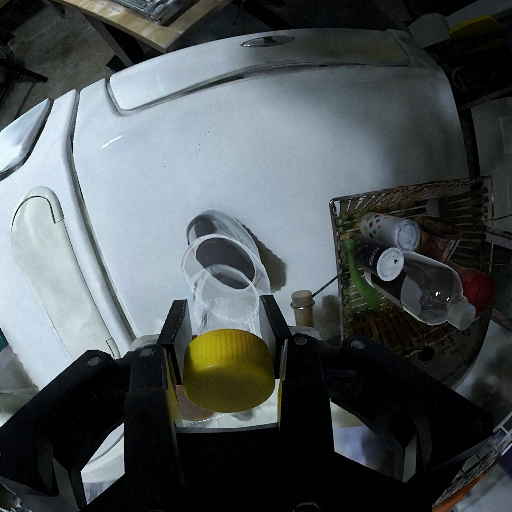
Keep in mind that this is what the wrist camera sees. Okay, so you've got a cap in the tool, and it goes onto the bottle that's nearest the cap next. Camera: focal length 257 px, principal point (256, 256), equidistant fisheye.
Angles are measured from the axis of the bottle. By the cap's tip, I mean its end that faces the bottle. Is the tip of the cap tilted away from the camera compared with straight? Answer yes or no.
no
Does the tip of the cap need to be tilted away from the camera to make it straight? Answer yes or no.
yes
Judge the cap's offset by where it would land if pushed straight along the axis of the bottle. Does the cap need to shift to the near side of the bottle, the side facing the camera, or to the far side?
far
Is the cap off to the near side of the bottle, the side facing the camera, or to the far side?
near
